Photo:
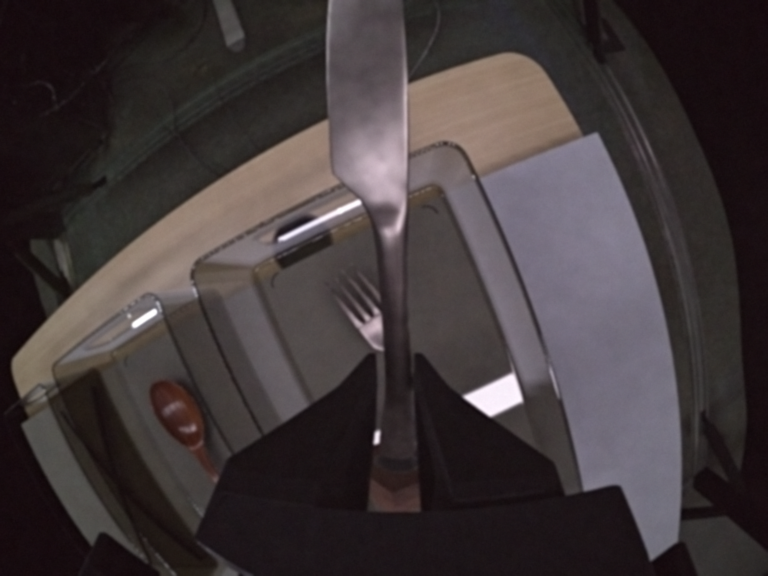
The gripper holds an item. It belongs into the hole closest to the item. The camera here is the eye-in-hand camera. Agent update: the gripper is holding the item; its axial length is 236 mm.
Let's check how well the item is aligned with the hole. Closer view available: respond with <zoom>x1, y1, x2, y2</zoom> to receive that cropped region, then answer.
<zoom>330, 390, 460, 520</zoom>
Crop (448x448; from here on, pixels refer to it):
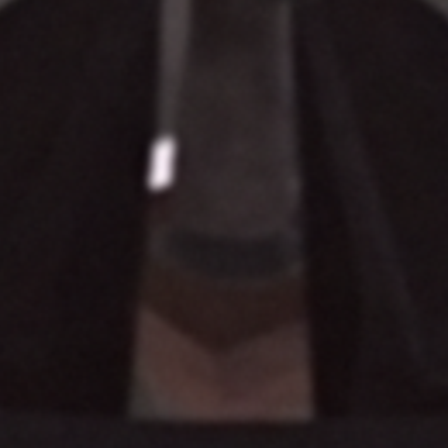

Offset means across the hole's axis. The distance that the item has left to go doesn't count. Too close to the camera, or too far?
Too close.

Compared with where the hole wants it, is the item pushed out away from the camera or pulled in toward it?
Pulled in

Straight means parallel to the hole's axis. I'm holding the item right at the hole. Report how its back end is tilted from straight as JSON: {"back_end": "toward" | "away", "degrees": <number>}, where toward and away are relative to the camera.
{"back_end": "away", "degrees": 5}

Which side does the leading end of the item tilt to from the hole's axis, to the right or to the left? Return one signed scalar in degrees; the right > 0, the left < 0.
-1

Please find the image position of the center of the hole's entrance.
[229, 250]

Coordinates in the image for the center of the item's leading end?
[231, 232]

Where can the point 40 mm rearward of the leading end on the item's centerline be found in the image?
[224, 64]

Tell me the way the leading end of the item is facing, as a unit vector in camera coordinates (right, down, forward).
[0.05, 0.86, 0.51]

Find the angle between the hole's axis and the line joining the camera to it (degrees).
25 degrees

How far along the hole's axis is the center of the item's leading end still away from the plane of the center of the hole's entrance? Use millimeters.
13 mm

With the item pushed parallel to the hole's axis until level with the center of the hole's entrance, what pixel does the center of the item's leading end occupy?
[234, 266]

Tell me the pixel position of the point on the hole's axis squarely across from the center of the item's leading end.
[226, 215]
